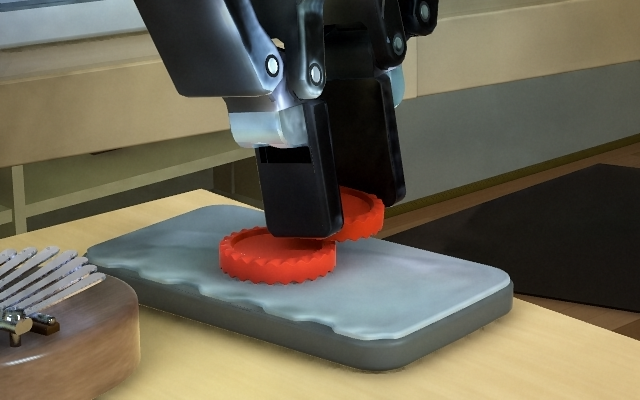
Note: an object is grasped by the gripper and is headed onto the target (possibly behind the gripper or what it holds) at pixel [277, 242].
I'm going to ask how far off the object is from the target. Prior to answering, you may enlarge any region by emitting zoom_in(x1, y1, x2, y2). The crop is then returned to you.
zoom_in(140, 60, 480, 400)
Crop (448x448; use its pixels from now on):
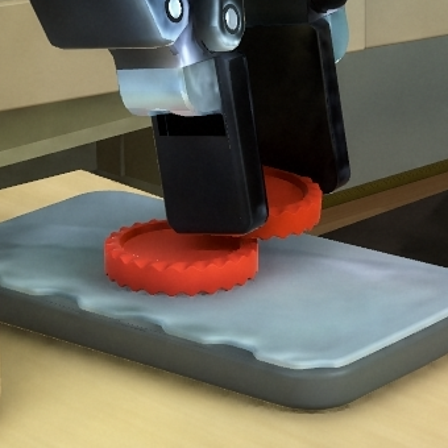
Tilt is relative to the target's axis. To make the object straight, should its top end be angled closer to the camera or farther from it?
It should be angled farther from the camera.
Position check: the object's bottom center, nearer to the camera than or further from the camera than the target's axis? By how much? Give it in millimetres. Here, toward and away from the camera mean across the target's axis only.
Further, 10 mm
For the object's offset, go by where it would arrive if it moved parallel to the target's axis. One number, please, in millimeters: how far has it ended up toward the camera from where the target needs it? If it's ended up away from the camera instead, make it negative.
-10 mm
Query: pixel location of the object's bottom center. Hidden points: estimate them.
(244, 213)
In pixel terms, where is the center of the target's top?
(181, 240)
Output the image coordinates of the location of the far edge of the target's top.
(182, 216)
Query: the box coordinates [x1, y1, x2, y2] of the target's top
[104, 216, 257, 266]
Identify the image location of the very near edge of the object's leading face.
(245, 240)
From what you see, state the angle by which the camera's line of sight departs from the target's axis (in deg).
71.1 degrees
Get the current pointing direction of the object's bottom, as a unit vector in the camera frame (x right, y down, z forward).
[-0.07, 0.94, 0.33]
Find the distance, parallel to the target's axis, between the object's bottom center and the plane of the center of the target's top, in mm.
2 mm
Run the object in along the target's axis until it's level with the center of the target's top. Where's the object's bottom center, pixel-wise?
(244, 224)
